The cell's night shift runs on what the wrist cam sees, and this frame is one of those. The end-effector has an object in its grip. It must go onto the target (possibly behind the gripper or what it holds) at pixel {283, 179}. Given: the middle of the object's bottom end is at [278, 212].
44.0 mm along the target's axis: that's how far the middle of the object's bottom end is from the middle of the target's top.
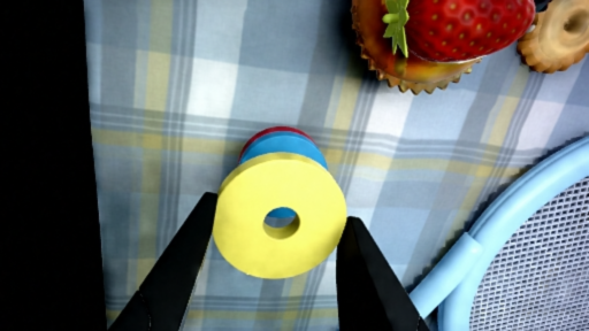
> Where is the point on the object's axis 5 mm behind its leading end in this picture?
[280, 219]
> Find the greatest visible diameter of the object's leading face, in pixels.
128
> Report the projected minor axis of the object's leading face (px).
112
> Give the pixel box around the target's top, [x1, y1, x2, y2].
[237, 135, 328, 218]
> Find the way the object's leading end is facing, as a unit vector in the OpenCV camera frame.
[-0.17, -0.35, 0.92]
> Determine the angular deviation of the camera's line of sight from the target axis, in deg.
26
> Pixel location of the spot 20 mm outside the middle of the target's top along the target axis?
[288, 199]
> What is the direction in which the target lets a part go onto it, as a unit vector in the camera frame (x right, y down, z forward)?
[-0.14, -0.38, 0.91]
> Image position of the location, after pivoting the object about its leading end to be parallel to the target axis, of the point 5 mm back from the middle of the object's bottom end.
[280, 220]
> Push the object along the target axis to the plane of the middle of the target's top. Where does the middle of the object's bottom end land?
[270, 163]
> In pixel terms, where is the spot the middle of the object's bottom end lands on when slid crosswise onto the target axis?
[296, 231]
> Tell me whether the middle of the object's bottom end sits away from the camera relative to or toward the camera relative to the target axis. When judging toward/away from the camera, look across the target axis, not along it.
toward
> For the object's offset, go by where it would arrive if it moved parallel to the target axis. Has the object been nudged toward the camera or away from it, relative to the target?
Toward it
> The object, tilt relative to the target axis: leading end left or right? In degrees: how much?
2° left
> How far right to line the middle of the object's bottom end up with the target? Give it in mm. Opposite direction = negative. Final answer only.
4.8
